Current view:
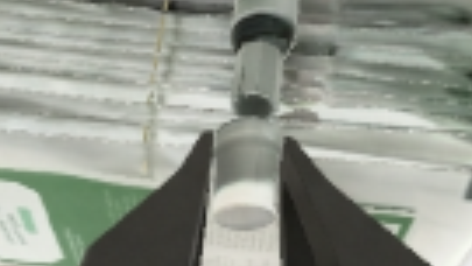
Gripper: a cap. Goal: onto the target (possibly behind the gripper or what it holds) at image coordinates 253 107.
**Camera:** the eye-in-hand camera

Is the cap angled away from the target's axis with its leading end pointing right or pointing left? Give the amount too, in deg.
2 degrees left
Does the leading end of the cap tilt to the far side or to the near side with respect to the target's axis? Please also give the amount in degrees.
0 degrees
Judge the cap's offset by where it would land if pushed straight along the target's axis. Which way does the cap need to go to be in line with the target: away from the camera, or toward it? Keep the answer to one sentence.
It needs to go away from the camera.
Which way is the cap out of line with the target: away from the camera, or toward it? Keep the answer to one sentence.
It is out of line toward the camera.
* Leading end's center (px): [249, 134]
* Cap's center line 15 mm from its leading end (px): [246, 175]
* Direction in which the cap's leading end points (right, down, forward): [0.04, -0.83, 0.55]
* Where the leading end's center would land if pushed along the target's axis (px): [254, 89]
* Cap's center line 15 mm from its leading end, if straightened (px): [245, 175]
